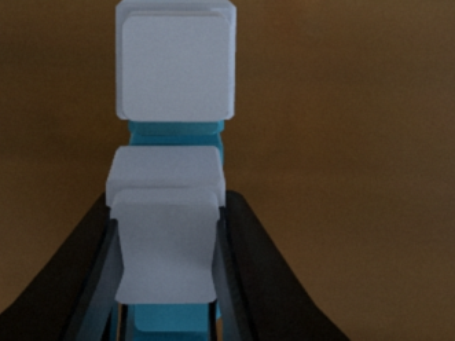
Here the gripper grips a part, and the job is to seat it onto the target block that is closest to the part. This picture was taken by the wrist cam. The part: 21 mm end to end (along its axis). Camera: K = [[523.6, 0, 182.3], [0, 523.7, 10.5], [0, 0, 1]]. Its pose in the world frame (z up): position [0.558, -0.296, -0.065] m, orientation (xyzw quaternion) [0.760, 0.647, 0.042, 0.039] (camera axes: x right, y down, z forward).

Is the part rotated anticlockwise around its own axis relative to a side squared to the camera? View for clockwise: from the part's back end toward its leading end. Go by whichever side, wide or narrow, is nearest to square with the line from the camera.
yes

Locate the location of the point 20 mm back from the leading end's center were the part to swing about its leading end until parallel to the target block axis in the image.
(166, 251)

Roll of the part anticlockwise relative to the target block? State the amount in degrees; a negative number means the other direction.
1

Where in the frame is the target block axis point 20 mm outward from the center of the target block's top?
(175, 315)

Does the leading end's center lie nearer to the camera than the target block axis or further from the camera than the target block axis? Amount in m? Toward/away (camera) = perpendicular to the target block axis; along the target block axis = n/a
nearer, 0.0123 m

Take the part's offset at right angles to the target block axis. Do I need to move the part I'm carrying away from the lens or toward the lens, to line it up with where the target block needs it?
I need to move it away from the lens.

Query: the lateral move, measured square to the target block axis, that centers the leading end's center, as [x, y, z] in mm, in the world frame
[12.4, -0.6, 0.0]

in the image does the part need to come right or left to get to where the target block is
right

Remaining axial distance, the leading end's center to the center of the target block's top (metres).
0.0018 m

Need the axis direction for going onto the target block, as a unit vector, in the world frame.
[0.00, 0.00, -1.00]

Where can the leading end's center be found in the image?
(168, 194)

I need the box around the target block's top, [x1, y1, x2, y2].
[131, 159, 219, 333]

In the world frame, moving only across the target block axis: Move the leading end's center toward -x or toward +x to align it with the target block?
+x

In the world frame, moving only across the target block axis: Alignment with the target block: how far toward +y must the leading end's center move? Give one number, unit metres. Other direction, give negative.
-0.0006

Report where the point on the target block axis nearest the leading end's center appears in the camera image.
(175, 252)
